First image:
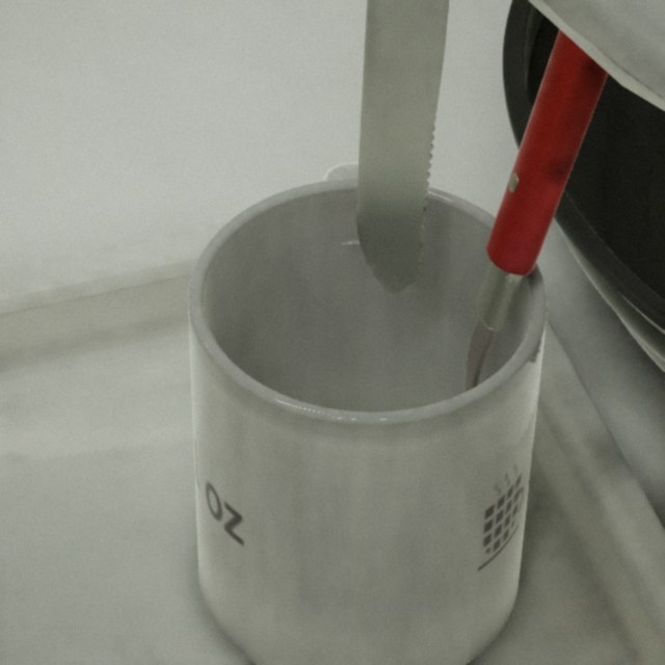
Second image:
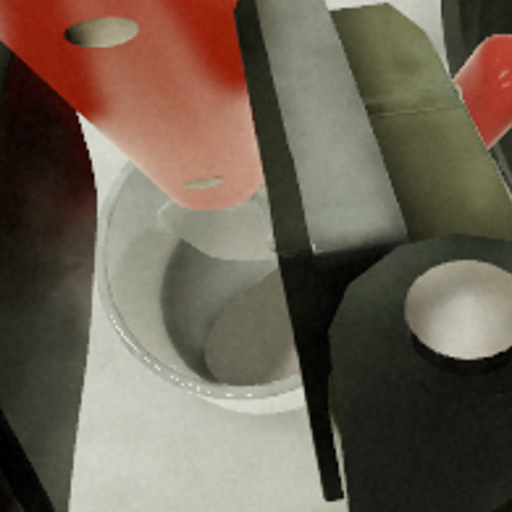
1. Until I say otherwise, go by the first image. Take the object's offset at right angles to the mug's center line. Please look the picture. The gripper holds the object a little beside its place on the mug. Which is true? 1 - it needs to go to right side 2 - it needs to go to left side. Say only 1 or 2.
2
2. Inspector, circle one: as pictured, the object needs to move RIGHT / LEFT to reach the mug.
Left
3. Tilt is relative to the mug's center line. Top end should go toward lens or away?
away
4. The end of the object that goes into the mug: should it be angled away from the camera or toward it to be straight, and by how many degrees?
Toward the camera, 5°
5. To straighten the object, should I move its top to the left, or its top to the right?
Top to the left
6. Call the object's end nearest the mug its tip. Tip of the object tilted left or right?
Left
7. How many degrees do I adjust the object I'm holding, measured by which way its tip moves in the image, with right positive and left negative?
2°
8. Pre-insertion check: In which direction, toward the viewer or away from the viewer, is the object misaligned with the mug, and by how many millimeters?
Toward the viewer, 3 mm
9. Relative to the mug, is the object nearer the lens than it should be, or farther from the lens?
Nearer
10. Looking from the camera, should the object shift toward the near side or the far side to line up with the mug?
Far side
